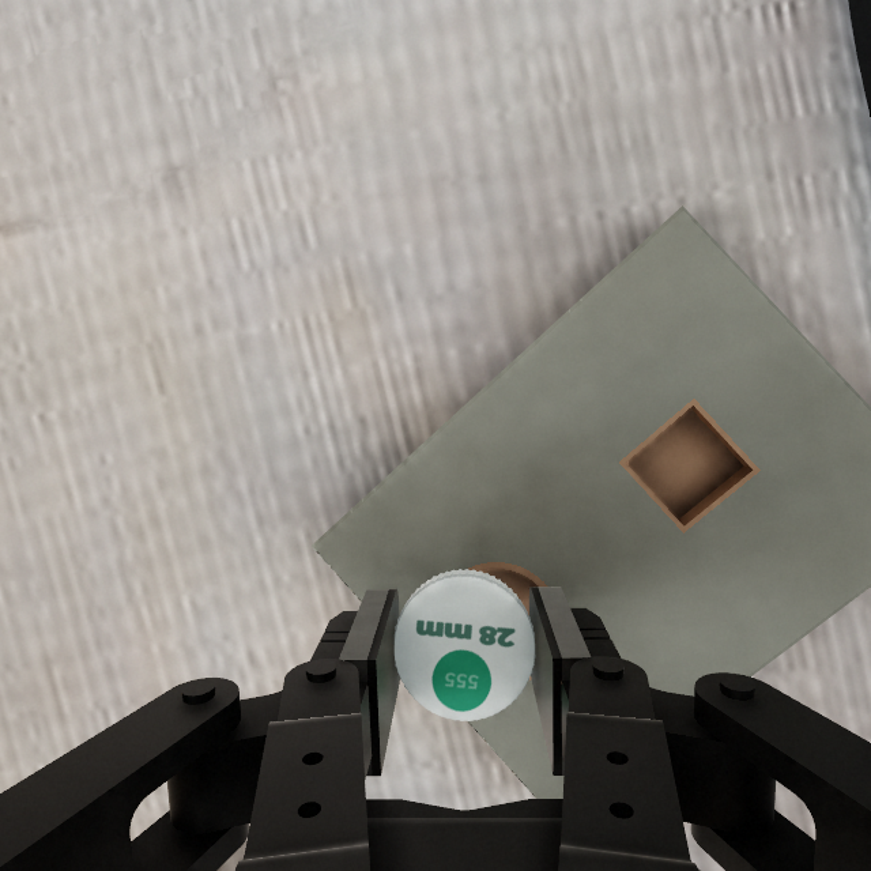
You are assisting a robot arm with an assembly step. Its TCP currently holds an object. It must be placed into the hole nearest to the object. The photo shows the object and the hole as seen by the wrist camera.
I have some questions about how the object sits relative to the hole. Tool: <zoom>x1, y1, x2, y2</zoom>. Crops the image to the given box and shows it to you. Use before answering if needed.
<zoom>330, 460, 620, 750</zoom>
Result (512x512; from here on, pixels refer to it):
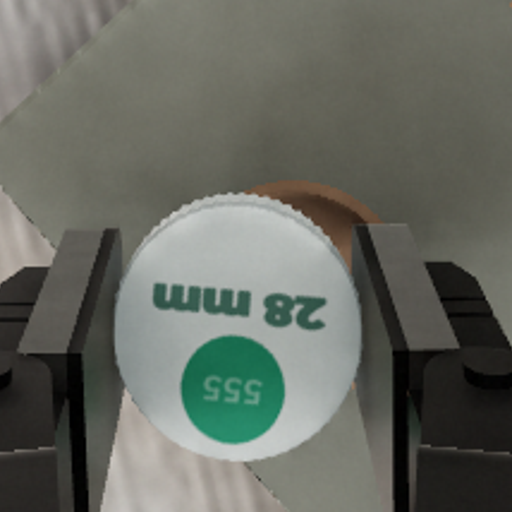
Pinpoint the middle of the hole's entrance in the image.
(296, 291)
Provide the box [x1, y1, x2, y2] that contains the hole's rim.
[197, 192, 398, 389]
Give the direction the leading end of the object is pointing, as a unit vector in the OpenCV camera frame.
[0.04, 0.16, 0.99]
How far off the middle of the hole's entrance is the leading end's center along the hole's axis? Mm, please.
31.9 mm
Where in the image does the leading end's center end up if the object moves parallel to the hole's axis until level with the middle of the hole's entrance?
(258, 235)
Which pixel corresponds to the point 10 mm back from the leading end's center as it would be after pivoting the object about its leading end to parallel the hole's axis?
(229, 344)
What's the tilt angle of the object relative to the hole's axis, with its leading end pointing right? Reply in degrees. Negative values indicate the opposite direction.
-3
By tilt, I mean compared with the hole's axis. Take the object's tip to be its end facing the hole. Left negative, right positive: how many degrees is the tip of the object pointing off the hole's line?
-3°
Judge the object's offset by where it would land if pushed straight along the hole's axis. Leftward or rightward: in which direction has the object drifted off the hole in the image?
Leftward
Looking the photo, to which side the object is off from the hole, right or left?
Left
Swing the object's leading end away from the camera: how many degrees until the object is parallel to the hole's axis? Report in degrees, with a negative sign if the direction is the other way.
-15
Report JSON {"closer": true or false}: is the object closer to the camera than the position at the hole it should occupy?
{"closer": true}
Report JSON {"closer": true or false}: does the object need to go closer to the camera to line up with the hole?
{"closer": false}
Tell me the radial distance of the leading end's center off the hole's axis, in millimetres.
10.6 mm
